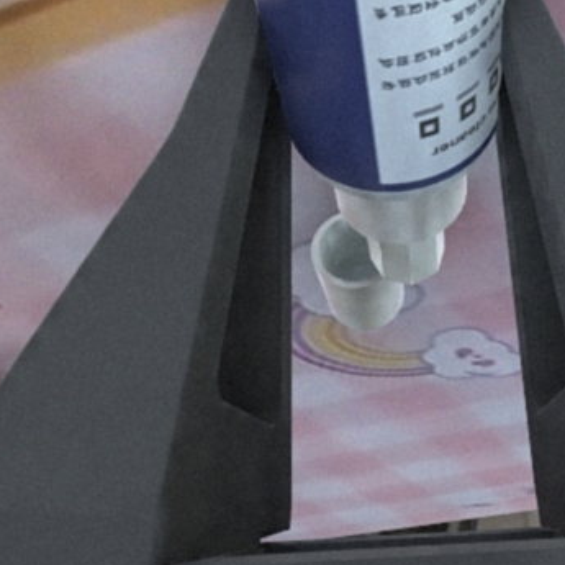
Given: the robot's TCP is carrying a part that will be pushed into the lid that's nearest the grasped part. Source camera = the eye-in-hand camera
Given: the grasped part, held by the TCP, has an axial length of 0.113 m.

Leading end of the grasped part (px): [407, 252]
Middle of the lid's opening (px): [356, 247]
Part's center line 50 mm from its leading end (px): [389, 72]
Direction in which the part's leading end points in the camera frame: [0.04, 0.58, 0.82]
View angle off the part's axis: 31 deg

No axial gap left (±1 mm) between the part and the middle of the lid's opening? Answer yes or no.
No
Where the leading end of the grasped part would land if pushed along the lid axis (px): [410, 279]
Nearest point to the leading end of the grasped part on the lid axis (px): [350, 220]

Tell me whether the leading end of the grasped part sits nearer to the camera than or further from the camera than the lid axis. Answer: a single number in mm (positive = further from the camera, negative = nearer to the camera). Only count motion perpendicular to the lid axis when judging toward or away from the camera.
-9.2

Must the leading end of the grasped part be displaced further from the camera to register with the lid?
Yes

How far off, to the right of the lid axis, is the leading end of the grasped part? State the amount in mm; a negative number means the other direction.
+9.7

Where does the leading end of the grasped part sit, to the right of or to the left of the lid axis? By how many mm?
Right, 9.7 mm

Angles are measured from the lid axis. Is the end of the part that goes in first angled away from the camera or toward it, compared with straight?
toward

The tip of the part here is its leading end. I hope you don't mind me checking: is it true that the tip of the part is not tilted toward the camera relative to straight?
No
